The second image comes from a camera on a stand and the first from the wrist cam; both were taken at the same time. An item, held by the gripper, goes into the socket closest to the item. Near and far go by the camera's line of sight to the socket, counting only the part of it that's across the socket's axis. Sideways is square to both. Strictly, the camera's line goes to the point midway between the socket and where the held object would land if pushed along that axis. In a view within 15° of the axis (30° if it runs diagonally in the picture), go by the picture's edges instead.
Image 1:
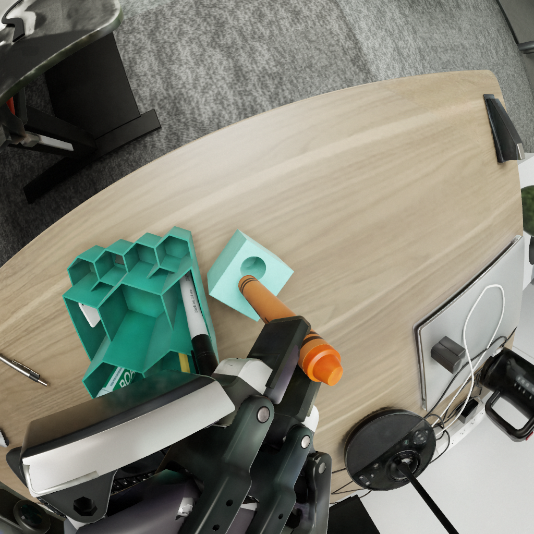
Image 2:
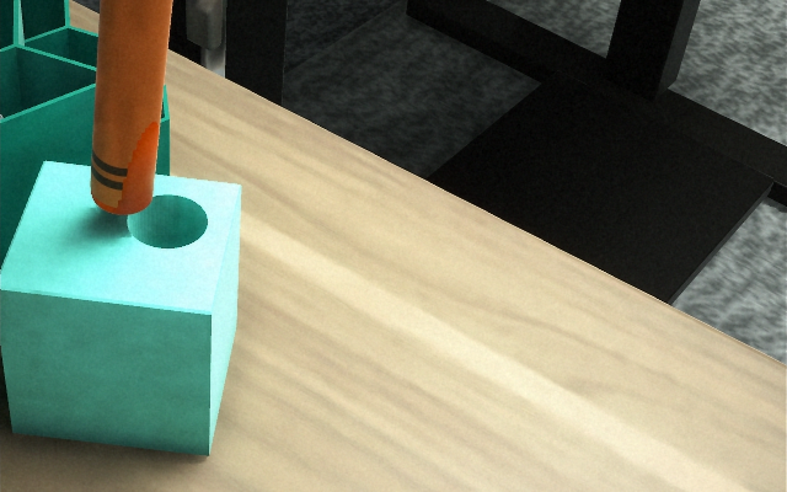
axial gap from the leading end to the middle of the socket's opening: 0.8 cm
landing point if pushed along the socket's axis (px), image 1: (246, 281)

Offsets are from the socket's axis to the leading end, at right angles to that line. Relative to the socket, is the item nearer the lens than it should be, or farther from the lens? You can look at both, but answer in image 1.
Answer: Farther

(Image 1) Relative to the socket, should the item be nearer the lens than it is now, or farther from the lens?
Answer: Nearer
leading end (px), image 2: (121, 194)

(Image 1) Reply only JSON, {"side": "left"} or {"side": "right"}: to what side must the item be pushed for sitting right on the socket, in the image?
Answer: {"side": "right"}

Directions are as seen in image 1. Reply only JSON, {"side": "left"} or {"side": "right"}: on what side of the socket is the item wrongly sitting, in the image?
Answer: {"side": "left"}
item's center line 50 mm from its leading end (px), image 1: (271, 310)
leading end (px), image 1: (247, 284)
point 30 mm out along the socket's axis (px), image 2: (166, 122)
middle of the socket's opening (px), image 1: (253, 268)

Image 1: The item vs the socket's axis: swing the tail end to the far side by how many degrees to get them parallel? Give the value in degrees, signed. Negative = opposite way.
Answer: 0
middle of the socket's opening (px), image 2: (167, 221)

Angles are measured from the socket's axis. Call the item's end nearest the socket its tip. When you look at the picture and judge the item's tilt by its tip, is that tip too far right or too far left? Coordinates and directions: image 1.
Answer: The tip is too far left.

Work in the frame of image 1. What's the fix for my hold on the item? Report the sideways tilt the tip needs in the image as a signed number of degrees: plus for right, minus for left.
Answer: 6°
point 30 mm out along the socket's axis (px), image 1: (262, 282)
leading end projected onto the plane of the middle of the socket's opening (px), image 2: (123, 218)
